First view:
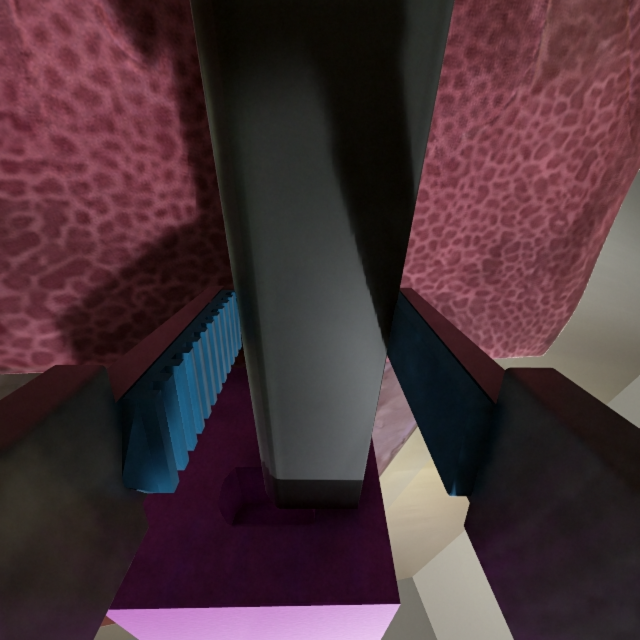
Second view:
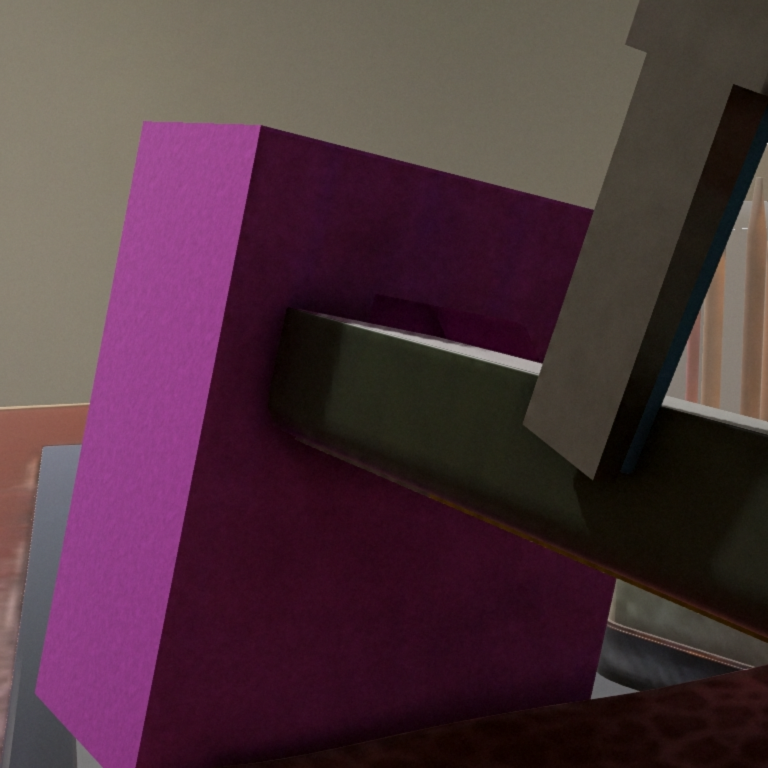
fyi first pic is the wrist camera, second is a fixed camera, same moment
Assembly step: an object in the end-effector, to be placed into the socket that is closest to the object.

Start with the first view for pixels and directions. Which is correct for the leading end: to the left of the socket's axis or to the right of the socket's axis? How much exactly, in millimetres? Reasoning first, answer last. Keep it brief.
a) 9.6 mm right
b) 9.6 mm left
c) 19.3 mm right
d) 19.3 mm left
Leading end at x=311, y=482, socket at x=267, y=493
Gap along the axis ≈ 0.2 mm
Pushed straight in, it lands at x=311, y=482
Its miss has a component of 44.1 px right
Scale that way ≈ 2.28 px/mm
Offset = 44.1 / 2.28 = 19.3 mm
Answer: c

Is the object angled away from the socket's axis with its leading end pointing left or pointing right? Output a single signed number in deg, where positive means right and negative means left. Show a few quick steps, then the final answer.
Leading end at x=311, y=482
50 mm back along its center line: x=311, y=410
If it were straight, that would be at x=311, y=410
The difference has a component of 0.5 px right
At about 2.78 px/mm, that's 0.5 / 2.78 = 0.2 mm
Its back end leans asin(0.2 / 50) = 0° that way
Answer: 0

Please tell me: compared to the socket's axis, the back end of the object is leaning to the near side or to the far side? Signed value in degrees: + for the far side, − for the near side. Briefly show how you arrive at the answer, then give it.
If it were straight, the object would be seen about 27° from end-on
It's seen about 28° from end-on
Its back end leans 28 - 27 = 1° to the far side, so its leading end points to the near side
Answer: 1

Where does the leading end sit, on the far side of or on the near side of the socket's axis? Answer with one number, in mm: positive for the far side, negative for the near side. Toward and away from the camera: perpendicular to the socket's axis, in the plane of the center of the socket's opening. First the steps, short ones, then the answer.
The first view: leading end at x=311, y=482, socket at x=267, y=493
The second view: leading end at x=365, y=384, socket at x=452, y=373
Let g be the gap along the axis, d the offset away from the first view's camera, and s the offset to the right in the first view
s ≈ 19.3 mm
In the first view it looks -0.2 mm out along the axis: 0.45 g + 0.89 d - 0.12 s = -0.2
In the second view it looks 6.5 mm across the axis (down is positive): 0.98 d + 0.22 s = 6.5
Solving: g = 0.2 mm, d = 2.3 mm
Answer: 2.3

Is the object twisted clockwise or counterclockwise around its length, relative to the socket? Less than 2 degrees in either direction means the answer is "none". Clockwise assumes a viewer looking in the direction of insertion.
none

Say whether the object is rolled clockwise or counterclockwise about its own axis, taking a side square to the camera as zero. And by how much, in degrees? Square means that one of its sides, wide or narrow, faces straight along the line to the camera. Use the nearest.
0 degrees

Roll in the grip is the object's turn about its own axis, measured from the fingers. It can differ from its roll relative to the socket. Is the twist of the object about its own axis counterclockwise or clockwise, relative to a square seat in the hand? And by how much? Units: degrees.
0 degrees
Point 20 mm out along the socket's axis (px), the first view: x=263, y=469
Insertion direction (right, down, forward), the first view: [-0.02, 0.81, 0.59]
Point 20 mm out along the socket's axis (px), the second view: x=511, y=390
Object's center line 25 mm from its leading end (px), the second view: x=435, y=407
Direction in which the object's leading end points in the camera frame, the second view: [-0.50, -0.16, 0.85]
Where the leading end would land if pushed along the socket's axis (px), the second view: x=365, y=384
